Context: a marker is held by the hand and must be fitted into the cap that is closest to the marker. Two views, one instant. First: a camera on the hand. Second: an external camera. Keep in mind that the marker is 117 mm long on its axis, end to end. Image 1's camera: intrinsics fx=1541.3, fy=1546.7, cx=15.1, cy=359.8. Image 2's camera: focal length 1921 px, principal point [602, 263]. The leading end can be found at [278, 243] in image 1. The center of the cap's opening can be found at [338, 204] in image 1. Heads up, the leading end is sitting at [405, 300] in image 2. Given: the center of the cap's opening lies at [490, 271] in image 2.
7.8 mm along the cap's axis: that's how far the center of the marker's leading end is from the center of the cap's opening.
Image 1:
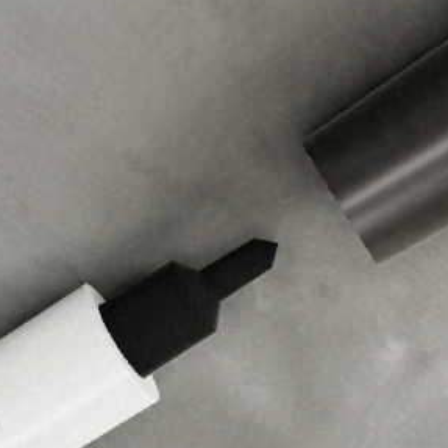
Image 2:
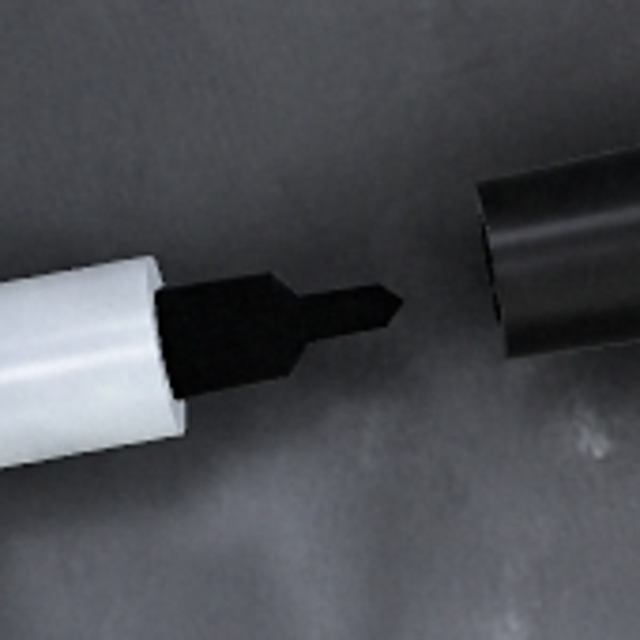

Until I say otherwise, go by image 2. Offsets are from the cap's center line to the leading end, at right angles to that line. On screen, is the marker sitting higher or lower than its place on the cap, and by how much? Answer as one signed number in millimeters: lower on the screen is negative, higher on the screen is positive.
-1.2 mm
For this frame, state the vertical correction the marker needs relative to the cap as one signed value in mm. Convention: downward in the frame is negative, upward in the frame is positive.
+1.2 mm
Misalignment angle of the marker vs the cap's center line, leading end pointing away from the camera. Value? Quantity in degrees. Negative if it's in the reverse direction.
1
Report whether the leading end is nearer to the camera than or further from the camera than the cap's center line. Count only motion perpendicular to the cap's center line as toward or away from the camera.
further
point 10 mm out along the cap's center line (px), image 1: [260, 253]
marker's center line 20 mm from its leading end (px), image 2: [178, 342]
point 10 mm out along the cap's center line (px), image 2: [378, 291]
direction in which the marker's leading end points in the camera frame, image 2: [0.98, -0.18, 0.11]
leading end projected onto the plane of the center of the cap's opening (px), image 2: [492, 285]
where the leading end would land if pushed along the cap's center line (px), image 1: [339, 205]
